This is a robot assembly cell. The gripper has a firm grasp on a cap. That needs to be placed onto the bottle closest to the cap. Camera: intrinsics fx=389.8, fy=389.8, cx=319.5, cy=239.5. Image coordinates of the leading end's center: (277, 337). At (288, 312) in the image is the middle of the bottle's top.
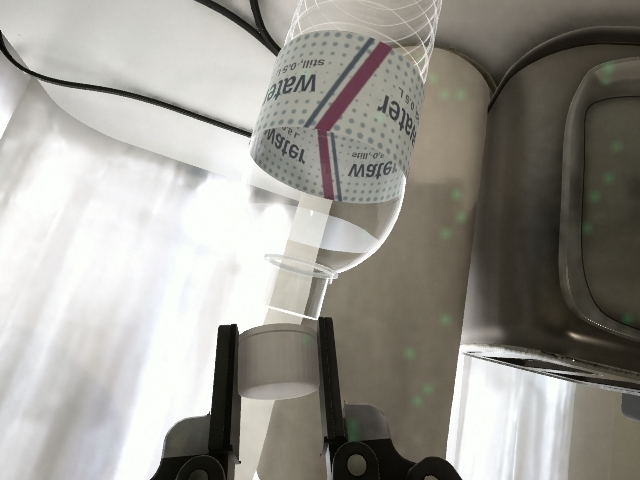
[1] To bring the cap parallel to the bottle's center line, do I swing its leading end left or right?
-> right

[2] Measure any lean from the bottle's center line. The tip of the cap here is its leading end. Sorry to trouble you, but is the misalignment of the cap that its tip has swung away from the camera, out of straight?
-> Yes

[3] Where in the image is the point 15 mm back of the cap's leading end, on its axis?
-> (279, 381)

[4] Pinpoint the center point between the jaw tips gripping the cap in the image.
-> (277, 333)

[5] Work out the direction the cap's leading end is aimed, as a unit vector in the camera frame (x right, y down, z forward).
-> [-0.09, -0.84, 0.54]

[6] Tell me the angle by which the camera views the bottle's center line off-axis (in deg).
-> 88°

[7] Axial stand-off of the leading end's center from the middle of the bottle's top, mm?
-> 9.5 mm

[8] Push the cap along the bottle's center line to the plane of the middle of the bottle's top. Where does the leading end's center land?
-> (284, 311)

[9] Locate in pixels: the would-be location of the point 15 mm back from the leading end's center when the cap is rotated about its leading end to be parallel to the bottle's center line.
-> (265, 381)

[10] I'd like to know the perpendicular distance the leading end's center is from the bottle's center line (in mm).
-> 3.0 mm
